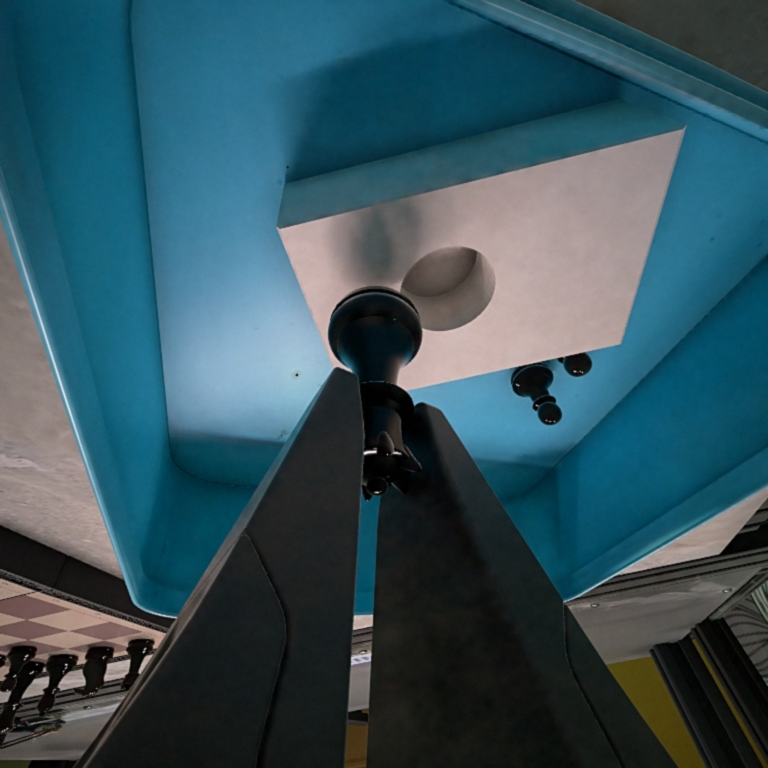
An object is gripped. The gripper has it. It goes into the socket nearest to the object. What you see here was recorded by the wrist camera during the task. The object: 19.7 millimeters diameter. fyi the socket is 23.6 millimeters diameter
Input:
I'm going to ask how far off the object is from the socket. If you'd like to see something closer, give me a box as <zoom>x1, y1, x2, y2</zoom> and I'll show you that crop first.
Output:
<zoom>170, 150, 580, 560</zoom>
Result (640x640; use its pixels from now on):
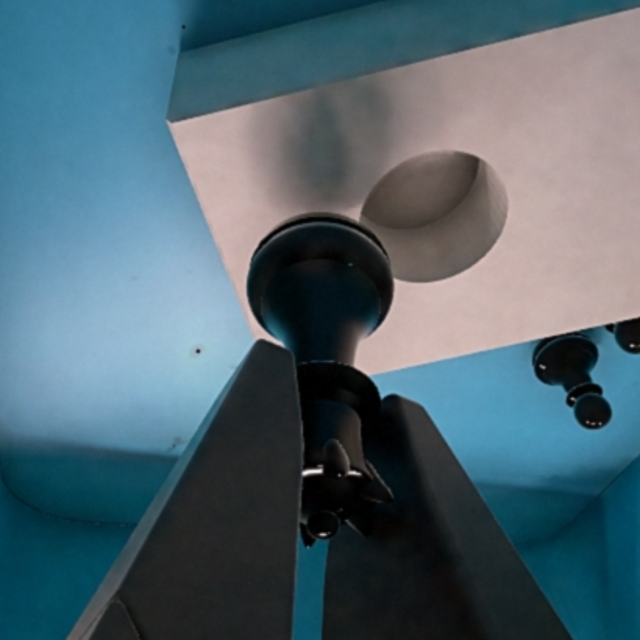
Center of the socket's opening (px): (433,222)
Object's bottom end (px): (320,270)
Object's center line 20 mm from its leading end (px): (321,372)
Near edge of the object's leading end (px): (298,211)
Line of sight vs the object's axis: 36°
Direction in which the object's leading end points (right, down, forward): [-0.02, -0.70, 0.71]
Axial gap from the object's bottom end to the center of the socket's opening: 12.0 mm
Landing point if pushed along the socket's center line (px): (312,223)

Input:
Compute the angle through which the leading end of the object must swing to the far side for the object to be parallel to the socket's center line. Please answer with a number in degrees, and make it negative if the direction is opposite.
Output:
-2

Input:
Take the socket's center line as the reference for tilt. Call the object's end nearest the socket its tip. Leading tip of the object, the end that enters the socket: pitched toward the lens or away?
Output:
Away

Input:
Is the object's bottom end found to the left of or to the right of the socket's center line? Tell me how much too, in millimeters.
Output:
17.8 mm left

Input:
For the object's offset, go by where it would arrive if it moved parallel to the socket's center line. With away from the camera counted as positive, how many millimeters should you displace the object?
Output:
6.3 mm

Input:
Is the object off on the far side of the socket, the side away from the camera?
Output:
No

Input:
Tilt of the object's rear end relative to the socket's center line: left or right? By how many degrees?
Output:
5° left

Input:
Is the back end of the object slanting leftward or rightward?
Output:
It slants leftward.
